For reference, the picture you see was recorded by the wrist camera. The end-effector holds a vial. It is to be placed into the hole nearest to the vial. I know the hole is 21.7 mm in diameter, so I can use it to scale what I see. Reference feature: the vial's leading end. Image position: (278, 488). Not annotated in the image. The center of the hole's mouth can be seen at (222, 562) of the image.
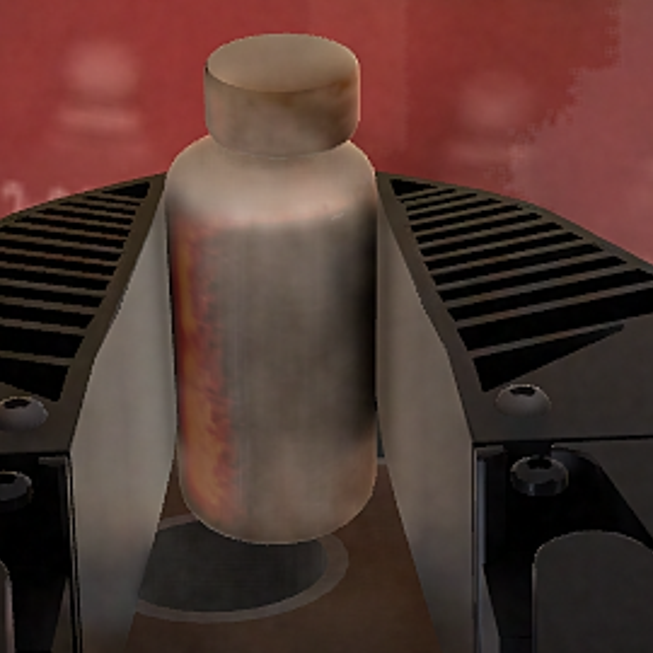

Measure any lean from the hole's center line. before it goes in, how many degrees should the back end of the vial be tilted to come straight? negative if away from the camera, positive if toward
-14°
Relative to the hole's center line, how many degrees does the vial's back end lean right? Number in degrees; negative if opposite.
0
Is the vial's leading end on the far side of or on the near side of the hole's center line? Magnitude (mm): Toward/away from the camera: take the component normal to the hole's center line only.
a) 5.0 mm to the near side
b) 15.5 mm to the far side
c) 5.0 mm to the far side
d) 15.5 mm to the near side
c
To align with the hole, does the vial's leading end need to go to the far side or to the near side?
Near side
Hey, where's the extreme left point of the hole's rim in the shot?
(114, 566)
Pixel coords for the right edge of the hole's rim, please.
(329, 557)
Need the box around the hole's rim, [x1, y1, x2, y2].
[116, 518, 328, 612]
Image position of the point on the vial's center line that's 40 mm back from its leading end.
(271, 144)
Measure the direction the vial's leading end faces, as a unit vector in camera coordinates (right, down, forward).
[0.00, 0.93, 0.37]
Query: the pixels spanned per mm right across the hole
9.8
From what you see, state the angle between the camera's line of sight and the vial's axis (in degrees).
53 degrees
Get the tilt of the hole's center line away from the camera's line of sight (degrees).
65 degrees
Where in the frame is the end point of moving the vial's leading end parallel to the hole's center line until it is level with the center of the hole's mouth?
(278, 539)
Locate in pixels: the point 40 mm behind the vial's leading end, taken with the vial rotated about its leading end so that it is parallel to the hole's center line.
(271, 113)
